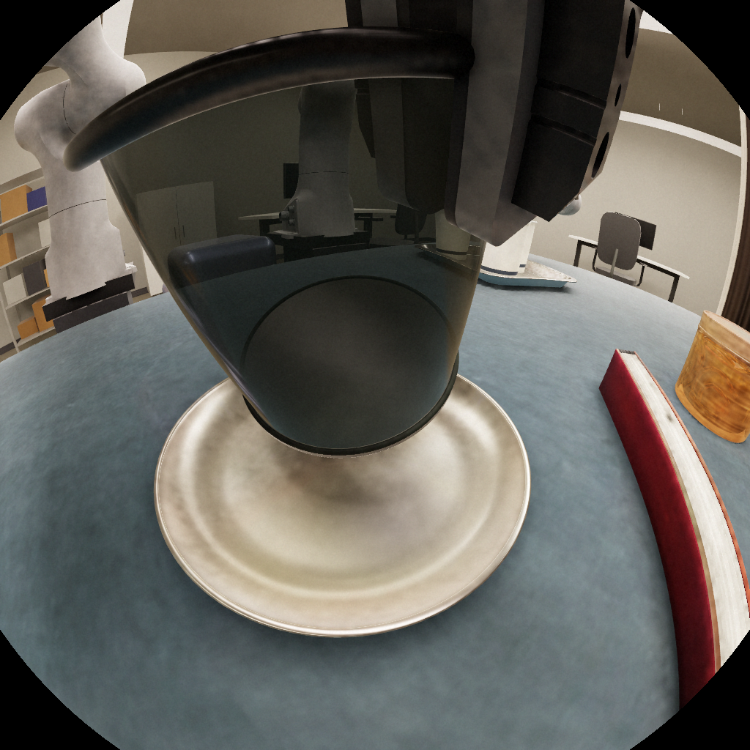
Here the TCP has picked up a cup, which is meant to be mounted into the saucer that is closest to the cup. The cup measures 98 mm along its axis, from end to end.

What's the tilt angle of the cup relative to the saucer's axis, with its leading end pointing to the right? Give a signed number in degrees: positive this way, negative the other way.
7
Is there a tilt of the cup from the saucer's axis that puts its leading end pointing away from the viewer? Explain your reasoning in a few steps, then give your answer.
If it were straight, the cup would be seen about 63° from end-on
It's seen about 39° from end-on
Its back end leans 63 - 39 = 24° toward the viewer, so its leading end points away from the viewer
=> Yes
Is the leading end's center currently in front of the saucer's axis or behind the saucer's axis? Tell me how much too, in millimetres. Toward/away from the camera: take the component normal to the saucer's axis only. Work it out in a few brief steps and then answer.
Leading end at (346, 352), saucer at (337, 434)
Gap along the axis ≈ 22.3 mm
Pushed straight in, it lands at (347, 399)
Its miss has a component of 34.5 px away from the viewer
Scale that way ≈ 1.6 px/mm
Offset = 34.5 / 1.6 = 21.6 mm
=> Behind, 21.6 mm
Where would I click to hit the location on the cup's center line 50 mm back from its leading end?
(323, 238)
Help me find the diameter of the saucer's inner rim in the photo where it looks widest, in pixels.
363 px
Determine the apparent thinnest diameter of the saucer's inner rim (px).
272 px
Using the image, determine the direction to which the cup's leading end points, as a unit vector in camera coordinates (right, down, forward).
[0.06, 0.55, 0.83]
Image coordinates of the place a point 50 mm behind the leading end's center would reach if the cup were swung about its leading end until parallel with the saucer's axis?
(345, 217)
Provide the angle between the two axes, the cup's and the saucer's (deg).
25°
